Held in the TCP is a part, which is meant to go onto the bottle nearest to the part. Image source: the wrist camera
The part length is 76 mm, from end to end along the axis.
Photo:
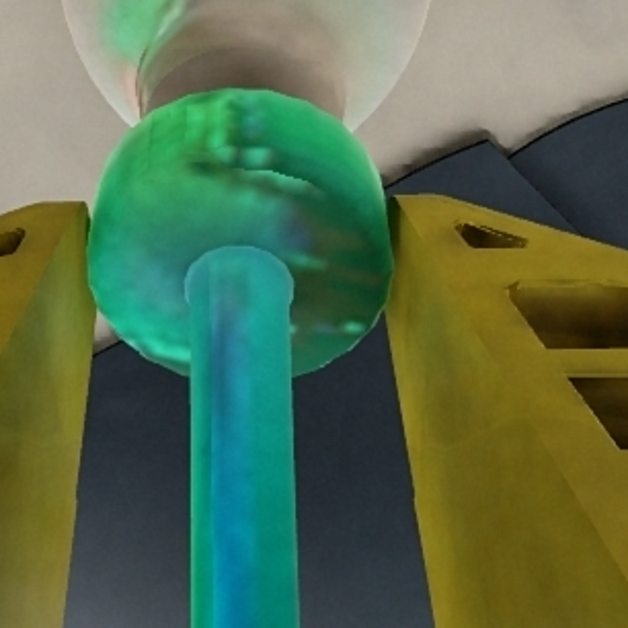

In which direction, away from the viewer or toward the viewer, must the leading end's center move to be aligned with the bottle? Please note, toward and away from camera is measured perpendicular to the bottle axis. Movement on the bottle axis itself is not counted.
toward
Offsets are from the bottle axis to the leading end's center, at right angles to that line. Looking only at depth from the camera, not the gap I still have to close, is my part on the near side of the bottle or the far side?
It's on the far side.
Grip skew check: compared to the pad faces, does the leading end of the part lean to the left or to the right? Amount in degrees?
right, 1°
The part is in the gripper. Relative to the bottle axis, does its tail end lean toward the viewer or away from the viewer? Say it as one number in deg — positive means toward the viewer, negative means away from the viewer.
1
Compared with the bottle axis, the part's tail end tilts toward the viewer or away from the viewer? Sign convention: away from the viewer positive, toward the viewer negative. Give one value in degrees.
-1
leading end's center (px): (239, 206)
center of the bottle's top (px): (240, 132)
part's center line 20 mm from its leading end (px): (238, 341)
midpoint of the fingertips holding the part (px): (238, 239)
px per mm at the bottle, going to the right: 8.2
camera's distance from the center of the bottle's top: 11.4 cm
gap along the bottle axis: 12 mm
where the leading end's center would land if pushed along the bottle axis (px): (240, 143)
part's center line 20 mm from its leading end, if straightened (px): (236, 345)
